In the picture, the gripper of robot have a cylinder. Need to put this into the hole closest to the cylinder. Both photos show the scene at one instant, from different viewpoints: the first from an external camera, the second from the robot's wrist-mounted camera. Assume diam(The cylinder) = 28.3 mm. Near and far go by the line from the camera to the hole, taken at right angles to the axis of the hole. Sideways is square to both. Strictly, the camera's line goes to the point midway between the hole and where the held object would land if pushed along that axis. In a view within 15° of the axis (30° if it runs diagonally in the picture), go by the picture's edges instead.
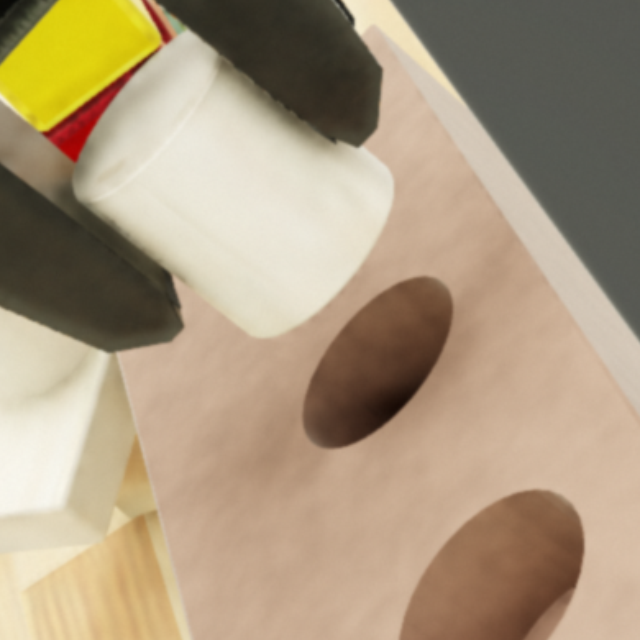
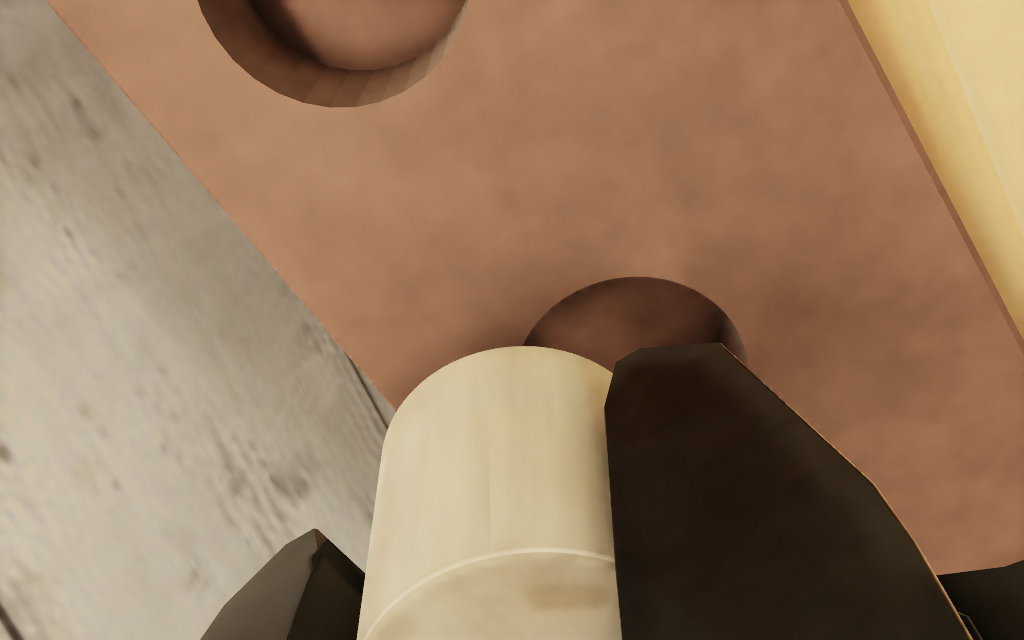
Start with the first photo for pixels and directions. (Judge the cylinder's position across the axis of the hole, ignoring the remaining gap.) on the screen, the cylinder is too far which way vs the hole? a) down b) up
b
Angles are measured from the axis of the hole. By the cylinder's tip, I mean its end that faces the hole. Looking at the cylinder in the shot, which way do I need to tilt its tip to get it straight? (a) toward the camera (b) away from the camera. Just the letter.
b
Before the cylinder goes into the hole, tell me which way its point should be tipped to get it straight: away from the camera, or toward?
Away
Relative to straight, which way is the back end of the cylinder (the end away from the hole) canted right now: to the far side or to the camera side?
Far side
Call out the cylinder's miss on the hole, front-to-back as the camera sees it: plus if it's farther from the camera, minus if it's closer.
-13 mm
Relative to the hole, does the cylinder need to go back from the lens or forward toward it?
Back from the lens, 13 mm.
